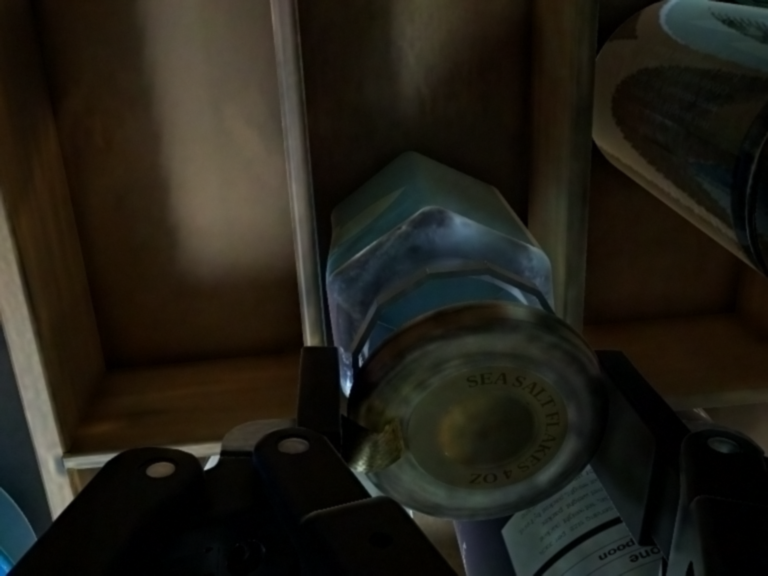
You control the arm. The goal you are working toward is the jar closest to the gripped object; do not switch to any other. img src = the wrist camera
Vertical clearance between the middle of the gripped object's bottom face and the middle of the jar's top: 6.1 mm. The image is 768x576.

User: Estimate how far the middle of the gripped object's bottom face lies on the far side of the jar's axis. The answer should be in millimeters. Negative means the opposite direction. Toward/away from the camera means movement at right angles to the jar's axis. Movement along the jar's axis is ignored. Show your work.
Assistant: Leading end at x=475, y=408, jar at x=461, y=371
Gap along the axis ≈ 6.1 mm
Pushed straight on, it lands at x=469, y=392
Its miss has a component of 23.1 px away from the camera
Scale that way ≈ 4.35 px/mm
Offset = 23.1 / 4.35 = 5.3 mm
Answer: 5.3

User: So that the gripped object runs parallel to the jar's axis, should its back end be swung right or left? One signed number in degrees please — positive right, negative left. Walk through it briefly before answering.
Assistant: Leading end at x=475, y=408
10 mm back along its center line: x=484, y=443
If it were straight, that would be at x=486, y=436
The difference has a component of 3.9 px left
At about 5.47 px/mm, that's 3.9 / 5.47 = 0.7 mm
Its back end leans asin(0.7 / 10) = 4° that way, so its leading end points right
Answer: 4

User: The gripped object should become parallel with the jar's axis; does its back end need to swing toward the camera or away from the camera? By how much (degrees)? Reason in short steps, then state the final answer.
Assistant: If it were straight, the gripped object would be seen about 33° from end-on
It's seen about 41° from end-on
Its back end leans 41 - 33 = 8° away from the camera, so its leading end points toward the camera
Answer: 8 deg toward

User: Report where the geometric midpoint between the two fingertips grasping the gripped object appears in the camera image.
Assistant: x=455, y=384

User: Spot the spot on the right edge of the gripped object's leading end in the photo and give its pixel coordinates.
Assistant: x=601, y=369

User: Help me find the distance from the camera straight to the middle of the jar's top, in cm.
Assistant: 16.7 cm

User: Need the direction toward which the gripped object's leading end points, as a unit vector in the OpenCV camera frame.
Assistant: [-0.07, -0.52, 0.85]

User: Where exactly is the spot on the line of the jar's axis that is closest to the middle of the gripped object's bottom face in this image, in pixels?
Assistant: x=466, y=386
